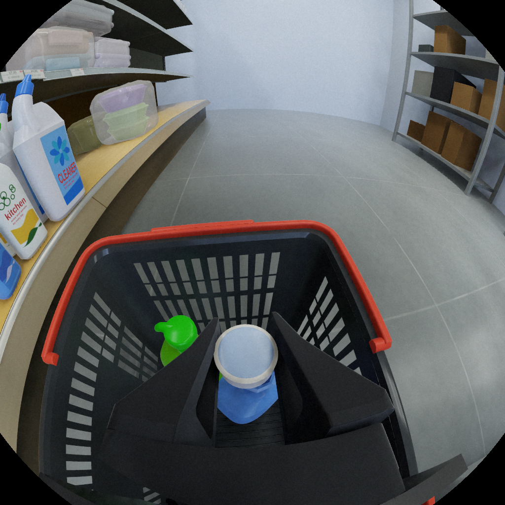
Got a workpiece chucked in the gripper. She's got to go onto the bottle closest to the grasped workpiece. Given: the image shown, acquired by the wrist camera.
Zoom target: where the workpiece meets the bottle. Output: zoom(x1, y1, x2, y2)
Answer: zoom(210, 320, 320, 430)
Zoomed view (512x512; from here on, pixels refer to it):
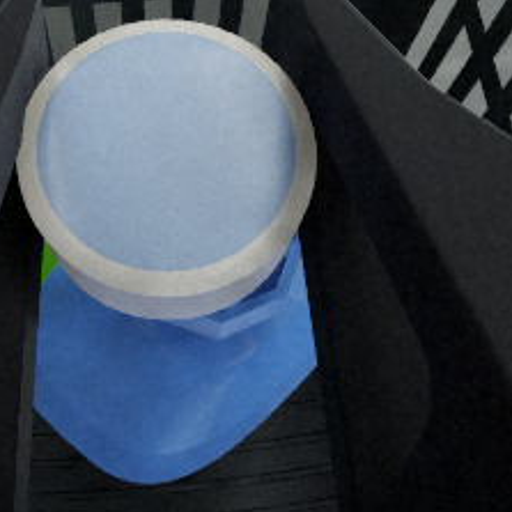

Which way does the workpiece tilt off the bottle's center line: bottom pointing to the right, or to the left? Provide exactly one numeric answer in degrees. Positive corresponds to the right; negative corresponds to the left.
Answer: 0
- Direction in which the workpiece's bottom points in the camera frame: [-0.01, 0.69, 0.72]

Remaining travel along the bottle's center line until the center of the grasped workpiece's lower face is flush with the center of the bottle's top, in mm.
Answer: Unclear from nearly end-on: roughly 17 to 32 mm. A look from the side would settle it.
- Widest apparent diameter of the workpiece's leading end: 254 px
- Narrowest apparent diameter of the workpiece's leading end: 234 px
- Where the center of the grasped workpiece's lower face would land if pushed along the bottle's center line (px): (171, 239)

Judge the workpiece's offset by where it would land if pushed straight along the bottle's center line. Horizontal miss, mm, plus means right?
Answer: -6 mm

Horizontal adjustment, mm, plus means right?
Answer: 6 mm
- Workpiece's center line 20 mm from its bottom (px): (166, 151)

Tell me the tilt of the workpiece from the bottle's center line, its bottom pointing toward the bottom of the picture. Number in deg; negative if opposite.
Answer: -2

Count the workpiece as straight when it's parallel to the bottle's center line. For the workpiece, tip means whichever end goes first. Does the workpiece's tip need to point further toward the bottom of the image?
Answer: Yes
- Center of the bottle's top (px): (218, 237)
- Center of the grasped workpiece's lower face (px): (168, 199)
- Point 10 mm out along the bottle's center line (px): (220, 219)
